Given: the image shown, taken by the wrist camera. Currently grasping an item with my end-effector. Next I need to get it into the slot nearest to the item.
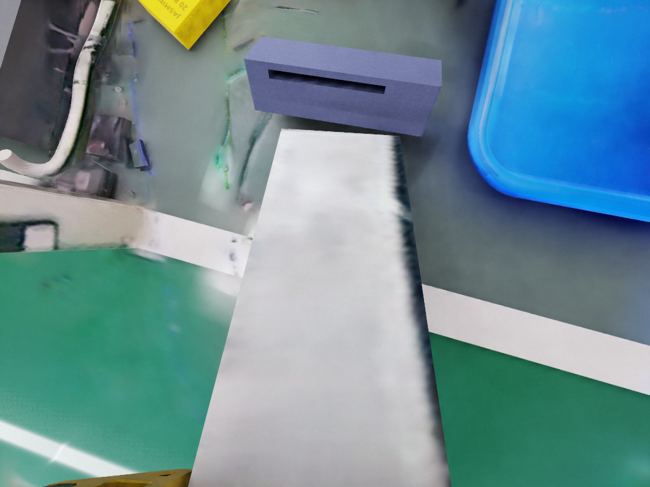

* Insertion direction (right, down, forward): [0.22, -0.83, 0.51]
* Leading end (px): [340, 135]

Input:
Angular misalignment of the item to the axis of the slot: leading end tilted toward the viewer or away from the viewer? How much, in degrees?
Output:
Away, 3.8°
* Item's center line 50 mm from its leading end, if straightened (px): [323, 189]

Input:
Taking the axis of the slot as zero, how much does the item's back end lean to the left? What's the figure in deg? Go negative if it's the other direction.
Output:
-8.0

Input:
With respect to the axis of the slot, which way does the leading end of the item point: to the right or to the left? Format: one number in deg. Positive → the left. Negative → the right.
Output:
+8.0
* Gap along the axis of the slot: 26.4 mm
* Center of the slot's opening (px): [325, 82]
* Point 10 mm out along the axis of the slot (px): [322, 90]

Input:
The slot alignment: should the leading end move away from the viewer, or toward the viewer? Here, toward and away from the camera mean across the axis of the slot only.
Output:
Toward

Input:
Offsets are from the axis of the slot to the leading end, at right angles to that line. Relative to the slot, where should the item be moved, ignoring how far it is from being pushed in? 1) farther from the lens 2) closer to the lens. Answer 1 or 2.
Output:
2
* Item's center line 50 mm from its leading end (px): [337, 190]
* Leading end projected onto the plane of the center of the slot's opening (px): [347, 112]
